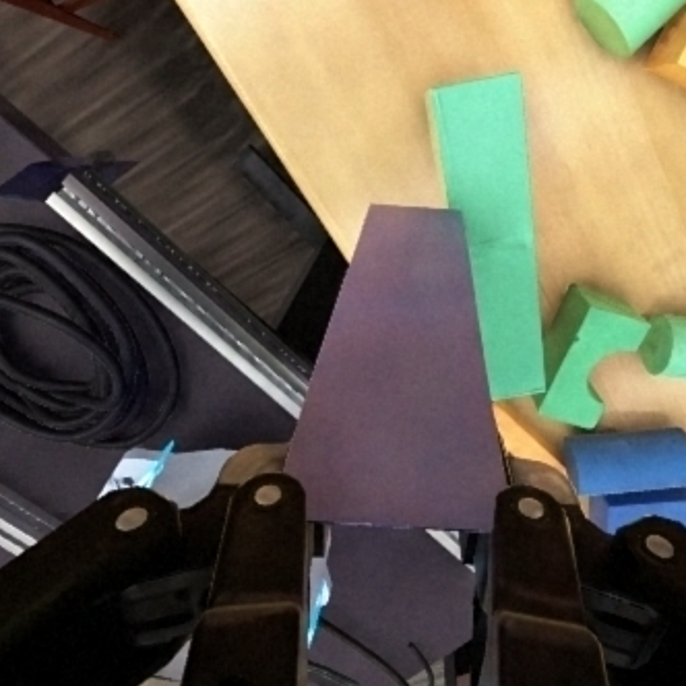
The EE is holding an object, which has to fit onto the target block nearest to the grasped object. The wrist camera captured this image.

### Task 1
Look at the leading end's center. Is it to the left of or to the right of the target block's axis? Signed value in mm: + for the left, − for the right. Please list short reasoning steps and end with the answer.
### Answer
Leading end at (408, 287), target block at (495, 258)
Gap along the axis ≈ 12.3 mm
Pushed straight on, it lands at (408, 278)
Its miss has a component of 89.7 px to the left
Scale that way ≈ 2.19 px/mm
Offset = 89.7 / 2.19 = 41.0 mm
=> 41.0

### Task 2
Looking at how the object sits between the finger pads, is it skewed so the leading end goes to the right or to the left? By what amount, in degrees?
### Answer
0°

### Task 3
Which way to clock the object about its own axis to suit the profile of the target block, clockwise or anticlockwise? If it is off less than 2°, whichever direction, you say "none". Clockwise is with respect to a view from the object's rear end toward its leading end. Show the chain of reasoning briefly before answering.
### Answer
Across its leading end, its midline runs from (365, 284) to (450, 290)
Matched to the target block, that would run from (366, 293) to (450, 281)
So it's rolled about 14° clockwise
=> anticlockwise

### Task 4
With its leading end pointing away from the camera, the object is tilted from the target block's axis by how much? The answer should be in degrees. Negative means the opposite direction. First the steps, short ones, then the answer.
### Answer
If it were straight, the object would be seen about 19° from end-on
It's seen about 27° from end-on
Its rear end leans 27 - 19 = 8° further from the camera, so its leading end points nearer to the camera
=> -8
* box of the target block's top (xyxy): [429, 69, 547, 404]
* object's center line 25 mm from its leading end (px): (408, 316)
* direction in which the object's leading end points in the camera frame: [0.00, -0.51, 0.86]
